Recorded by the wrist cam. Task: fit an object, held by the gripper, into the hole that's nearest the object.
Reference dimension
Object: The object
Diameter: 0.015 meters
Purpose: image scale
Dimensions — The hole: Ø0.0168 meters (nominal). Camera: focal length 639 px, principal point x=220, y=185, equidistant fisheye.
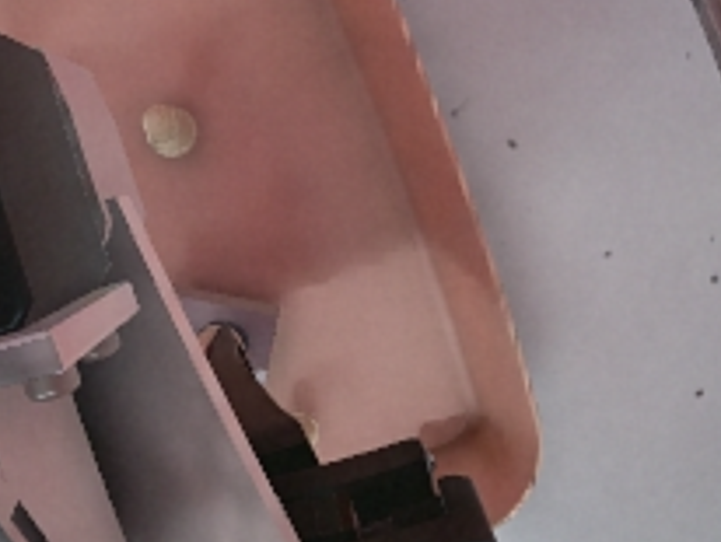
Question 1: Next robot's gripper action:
It's lined up and straight, so push it straight in.
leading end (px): x=219, y=348
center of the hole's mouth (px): x=222, y=346
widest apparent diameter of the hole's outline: 53 px
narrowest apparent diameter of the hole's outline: 51 px
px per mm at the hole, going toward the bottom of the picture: 3.1
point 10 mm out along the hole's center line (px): x=219, y=352
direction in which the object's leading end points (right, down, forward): [0.14, 0.04, 0.99]

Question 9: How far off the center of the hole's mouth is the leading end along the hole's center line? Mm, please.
Can't tell exactly from nearly end-on: about 0 to 13 mm. A look from the side would help.
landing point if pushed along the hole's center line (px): x=221, y=345
